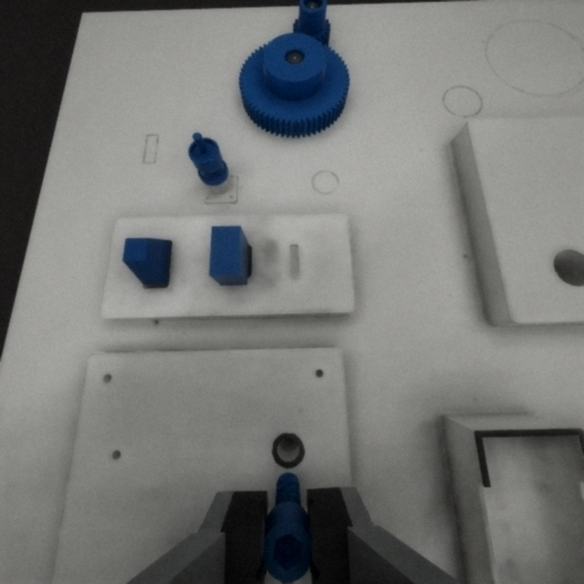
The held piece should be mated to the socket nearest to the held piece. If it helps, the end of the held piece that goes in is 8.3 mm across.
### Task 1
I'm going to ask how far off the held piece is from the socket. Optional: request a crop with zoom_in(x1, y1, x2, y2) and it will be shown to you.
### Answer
zoom_in(200, 390, 350, 540)
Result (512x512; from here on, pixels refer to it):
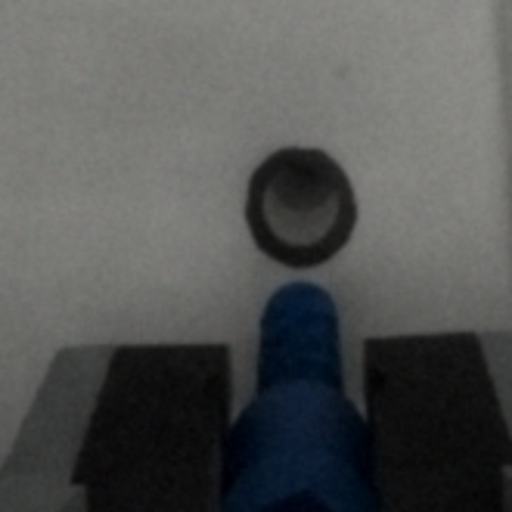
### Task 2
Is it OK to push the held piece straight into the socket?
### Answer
No. Move the held piece 1 mm to the left and 8 mm toward the viewer. Then push it straight in.
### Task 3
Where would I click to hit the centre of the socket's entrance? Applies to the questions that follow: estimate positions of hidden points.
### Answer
(300, 206)
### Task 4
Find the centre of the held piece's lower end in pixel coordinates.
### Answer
(299, 321)
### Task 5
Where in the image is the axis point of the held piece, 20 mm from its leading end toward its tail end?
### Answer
(298, 463)
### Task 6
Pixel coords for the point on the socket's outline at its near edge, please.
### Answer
(302, 164)
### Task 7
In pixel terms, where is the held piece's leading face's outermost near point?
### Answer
(302, 277)
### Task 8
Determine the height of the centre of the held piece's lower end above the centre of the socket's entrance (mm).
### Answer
6 mm
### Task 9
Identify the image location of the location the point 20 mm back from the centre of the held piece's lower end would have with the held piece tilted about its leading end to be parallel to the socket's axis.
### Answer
(293, 461)
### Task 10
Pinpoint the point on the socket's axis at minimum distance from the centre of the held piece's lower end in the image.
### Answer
(298, 232)
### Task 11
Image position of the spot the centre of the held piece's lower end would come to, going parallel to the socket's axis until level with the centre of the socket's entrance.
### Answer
(301, 289)
